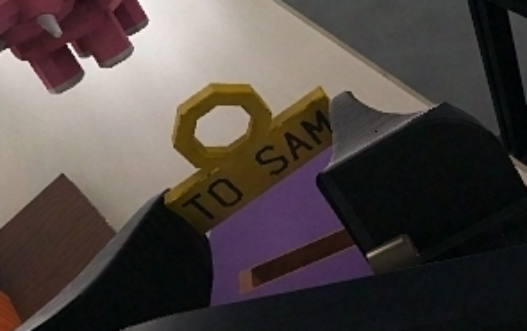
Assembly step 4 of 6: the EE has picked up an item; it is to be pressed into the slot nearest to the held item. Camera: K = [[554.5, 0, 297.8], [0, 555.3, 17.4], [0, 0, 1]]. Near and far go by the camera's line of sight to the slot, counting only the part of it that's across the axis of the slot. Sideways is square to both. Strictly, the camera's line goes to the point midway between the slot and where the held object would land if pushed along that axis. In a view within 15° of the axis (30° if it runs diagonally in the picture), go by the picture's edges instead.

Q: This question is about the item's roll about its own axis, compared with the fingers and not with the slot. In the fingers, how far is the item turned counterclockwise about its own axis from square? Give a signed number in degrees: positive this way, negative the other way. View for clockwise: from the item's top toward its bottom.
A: 8

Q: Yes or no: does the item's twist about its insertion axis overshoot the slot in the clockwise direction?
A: No

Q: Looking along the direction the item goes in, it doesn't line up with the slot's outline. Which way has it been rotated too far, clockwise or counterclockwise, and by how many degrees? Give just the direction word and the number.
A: counterclockwise 9

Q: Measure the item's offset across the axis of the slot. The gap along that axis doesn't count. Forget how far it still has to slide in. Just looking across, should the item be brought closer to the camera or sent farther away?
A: closer

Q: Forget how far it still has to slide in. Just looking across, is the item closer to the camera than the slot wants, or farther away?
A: farther away

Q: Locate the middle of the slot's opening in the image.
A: (333, 243)

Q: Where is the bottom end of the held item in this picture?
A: (274, 179)

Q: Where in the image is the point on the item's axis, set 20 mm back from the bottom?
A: (234, 139)

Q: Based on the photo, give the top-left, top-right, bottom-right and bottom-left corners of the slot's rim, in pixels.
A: (250, 268), (412, 199), (420, 217), (252, 288)

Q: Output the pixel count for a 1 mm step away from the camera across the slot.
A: 3.0

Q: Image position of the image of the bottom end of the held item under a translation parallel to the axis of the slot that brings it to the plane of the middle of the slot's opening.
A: (312, 236)

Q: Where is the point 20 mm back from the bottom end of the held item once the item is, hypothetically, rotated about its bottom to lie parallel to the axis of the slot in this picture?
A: (242, 132)
